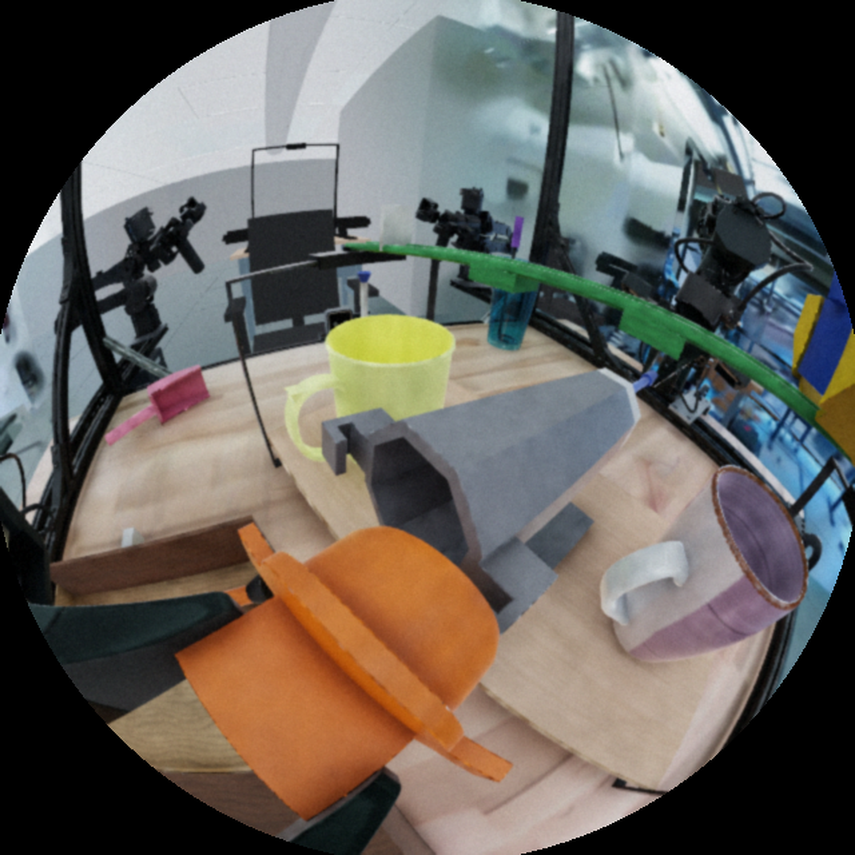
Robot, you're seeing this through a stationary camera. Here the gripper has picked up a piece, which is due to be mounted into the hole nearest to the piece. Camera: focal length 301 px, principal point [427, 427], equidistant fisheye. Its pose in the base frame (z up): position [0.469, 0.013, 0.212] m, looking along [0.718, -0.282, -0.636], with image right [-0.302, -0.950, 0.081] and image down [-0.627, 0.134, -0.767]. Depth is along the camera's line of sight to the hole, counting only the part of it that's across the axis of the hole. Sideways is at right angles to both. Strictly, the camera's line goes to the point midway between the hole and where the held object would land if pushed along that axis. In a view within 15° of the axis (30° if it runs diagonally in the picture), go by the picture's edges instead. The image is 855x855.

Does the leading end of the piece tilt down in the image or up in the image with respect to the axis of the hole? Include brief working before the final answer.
Leading end at [422, 598]
30 mm back along its center line: [305, 695]
If it were straight, that would be at [286, 667]
The difference has a component of 29.7 px down in the image
At about 5.61 px/mm, that's 29.7 / 5.61 = 5.3 mm
Its rear end leans asin(5.3 / 30) = 10° that way, so its leading end points up in the image
Final answer: up
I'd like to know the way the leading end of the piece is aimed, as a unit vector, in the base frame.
[0.52, -0.84, -0.16]
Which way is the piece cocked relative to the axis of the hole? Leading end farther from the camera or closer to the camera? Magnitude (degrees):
5° farther
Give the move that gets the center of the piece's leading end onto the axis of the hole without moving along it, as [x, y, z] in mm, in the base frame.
[21.1, 8.5, -5.5]
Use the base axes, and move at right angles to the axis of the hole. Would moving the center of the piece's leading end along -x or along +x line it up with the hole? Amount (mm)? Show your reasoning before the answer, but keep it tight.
Move down in the image ≈ -19.0 mm, along [-0.89, -0.27, -0.37]
Move farther from the camera ≈ 13.7 mm, along [0.31, 0.25, -0.92]
x: -19.0 × -0.89 + 13.7 × 0.31 = 21.2 mm
Final answer: 21.2 mm +x
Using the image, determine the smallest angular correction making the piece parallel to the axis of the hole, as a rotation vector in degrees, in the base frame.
[-2, 1, -11]
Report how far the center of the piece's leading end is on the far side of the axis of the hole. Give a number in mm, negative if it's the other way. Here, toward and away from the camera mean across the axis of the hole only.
-13.7
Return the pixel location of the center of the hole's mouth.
[410, 512]
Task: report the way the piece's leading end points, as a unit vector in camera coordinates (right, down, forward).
[0.63, -0.32, 0.71]
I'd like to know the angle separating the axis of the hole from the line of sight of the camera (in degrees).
62
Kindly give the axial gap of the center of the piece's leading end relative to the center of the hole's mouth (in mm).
14.8
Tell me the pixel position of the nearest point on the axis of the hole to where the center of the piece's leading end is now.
[362, 533]
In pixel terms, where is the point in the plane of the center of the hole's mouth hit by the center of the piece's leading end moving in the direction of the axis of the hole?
[473, 564]
